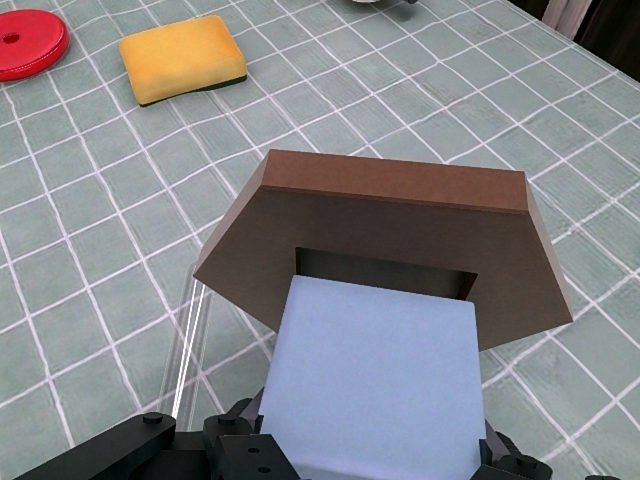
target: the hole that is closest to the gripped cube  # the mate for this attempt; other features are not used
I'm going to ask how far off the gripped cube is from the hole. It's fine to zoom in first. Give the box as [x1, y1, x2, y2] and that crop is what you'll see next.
[220, 120, 580, 480]
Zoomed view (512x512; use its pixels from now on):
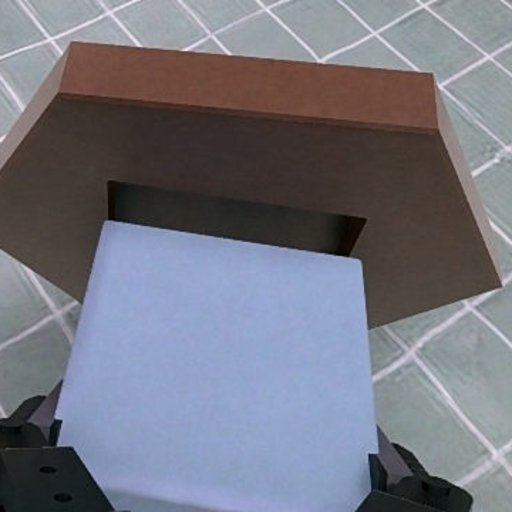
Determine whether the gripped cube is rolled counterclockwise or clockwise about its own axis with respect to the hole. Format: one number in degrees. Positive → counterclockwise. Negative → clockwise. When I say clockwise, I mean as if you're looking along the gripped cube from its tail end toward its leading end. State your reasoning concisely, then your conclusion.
Across its leading end, its midline runs from (99, 298) to (340, 327)
Matched to the hole, that would run from (98, 296) to (339, 329)
So it's rolled about 1° counterclockwise
Answer: 1
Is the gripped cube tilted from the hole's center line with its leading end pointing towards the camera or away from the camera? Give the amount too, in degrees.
14 deg away
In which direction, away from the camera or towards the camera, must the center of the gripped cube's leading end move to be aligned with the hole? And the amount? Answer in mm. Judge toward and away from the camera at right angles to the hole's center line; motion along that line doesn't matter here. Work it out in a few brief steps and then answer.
Leading end at (217, 312), hole at (220, 255)
Gap along the axis ≈ 16.7 mm
Pushed straight in, it lands at (221, 261)
Its miss has a component of 5.7 px away from the camera
Scale that way ≈ 1.44 px/mm
Offset = 5.7 / 1.44 = 4.0 mm
Answer: 4.0 mm towards
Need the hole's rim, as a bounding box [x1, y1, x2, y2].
[93, 179, 372, 315]
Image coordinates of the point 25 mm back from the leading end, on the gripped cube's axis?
(209, 390)
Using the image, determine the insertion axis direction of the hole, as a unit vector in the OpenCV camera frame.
[0.15, -0.83, 0.53]
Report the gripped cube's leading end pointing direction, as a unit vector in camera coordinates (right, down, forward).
[0.16, -0.68, 0.72]
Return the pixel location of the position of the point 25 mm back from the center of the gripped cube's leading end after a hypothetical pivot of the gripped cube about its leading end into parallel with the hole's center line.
(209, 398)
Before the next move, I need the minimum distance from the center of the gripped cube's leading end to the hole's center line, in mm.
4.0
